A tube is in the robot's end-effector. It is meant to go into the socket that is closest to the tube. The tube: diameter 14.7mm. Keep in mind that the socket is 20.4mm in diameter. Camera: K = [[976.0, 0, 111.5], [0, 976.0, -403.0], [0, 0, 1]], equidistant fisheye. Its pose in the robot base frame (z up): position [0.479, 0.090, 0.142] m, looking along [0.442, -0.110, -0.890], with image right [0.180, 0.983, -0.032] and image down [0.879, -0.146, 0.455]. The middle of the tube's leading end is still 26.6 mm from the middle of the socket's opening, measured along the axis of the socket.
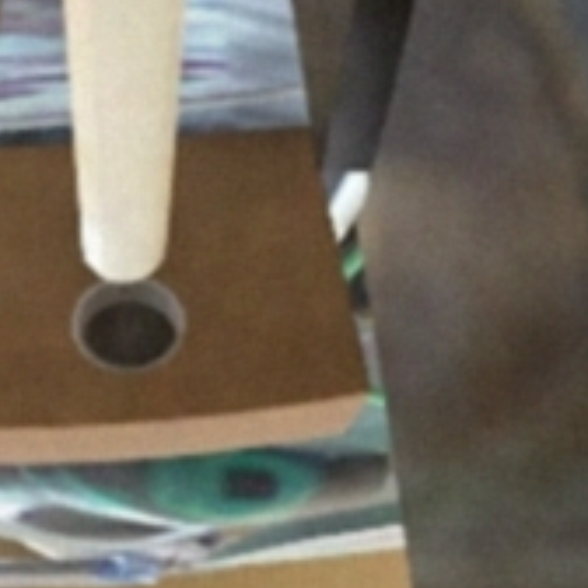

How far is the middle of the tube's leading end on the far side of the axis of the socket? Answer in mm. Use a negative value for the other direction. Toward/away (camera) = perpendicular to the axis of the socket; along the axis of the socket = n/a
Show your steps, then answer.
Leading end at [124, 248], socket at [128, 323]
Gap along the axis ≈ 26.6 mm
Pushed straight in, it lands at [126, 298]
Its miss has a component of 24.7 px away from the camera
Scale that way ≈ 4.25 px/mm
Offset = 24.7 / 4.25 = 5.8 mm
Answer: 5.8

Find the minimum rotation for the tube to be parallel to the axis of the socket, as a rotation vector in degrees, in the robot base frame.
[0, -2, 1]

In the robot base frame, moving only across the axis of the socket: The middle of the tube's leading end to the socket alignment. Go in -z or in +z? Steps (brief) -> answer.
Move right ≈ 0.3 mm, along [0.16, 0.99, -0.06]
Move away from the camera ≈ -5.8 mm, along [-0.01, -0.06, -1.00]
z: 0.3 × -0.06 + -5.8 × -1.0 = 5.8 mm
Answer: +z

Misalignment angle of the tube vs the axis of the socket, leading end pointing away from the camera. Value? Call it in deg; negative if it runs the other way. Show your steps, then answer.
Leading end at [124, 248]
50 mm back along its center line: [124, 117]
If it were straight, that would be at [118, 108]
The difference has a component of 8.8 px toward the camera
At about 5.61 px/mm, that's 8.8 / 5.61 = 1.6 mm
Its rear end leans asin(1.6 / 50) = 2° that way, so its leading end points away from the camera
Answer: 2

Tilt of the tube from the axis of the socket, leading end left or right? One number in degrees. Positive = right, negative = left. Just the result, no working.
-1

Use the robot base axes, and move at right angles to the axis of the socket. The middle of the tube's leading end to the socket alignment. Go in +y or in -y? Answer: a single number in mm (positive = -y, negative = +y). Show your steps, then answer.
Move right ≈ 0.3 mm, along [0.16, 0.99, -0.06]
Move away from the camera ≈ -5.8 mm, along [-0.01, -0.06, -1.00]
y: 0.3 × 0.99 + -5.8 × -0.06 = 0.6 mm
Answer: -0.6

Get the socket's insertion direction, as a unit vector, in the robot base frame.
[0.99, -0.16, 0.00]
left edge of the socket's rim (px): [76, 324]
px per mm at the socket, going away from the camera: 4.3
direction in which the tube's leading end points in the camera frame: [0.01, 0.88, 0.48]
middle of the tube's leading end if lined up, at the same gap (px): [126, 275]
